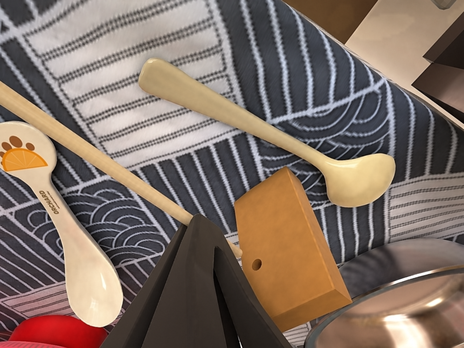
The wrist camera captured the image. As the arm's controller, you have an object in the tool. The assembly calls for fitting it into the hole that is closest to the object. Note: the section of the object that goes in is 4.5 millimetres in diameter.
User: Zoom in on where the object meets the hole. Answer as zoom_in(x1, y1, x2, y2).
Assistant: zoom_in(190, 220, 290, 320)
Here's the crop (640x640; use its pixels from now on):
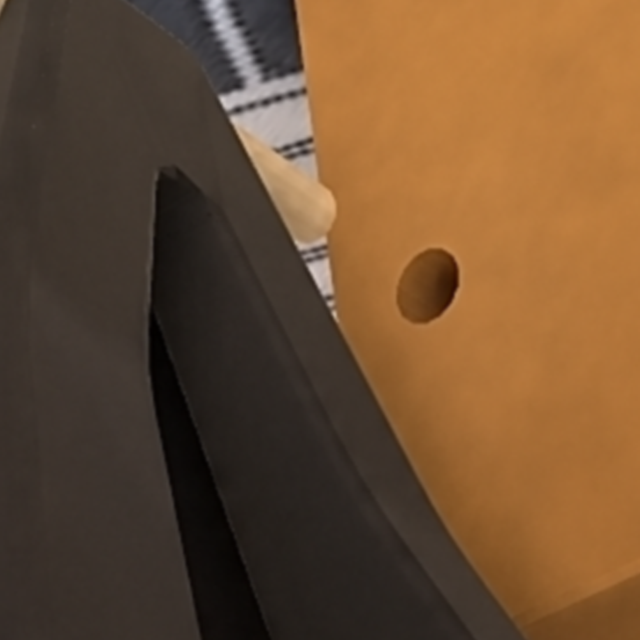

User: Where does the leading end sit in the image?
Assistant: (315, 218)

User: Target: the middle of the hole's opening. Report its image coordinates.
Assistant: (427, 285)

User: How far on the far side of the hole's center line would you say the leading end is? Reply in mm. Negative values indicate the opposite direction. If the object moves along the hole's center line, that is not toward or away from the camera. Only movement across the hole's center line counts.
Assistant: -1.8

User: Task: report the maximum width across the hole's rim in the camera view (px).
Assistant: 80 px

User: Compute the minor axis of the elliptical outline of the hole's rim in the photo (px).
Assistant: 57 px

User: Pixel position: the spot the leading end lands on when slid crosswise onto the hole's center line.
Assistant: (304, 203)

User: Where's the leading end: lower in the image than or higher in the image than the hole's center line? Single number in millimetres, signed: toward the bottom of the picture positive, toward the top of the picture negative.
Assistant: 0.4

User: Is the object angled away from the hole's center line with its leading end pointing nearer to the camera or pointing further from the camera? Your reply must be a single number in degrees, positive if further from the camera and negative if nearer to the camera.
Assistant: 5

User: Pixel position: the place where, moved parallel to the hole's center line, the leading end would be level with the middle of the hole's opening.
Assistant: (439, 300)

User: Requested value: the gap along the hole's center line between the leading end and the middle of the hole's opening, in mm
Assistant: 14.8 mm

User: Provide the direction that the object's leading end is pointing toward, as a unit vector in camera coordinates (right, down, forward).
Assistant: [0.59, 0.56, 0.58]
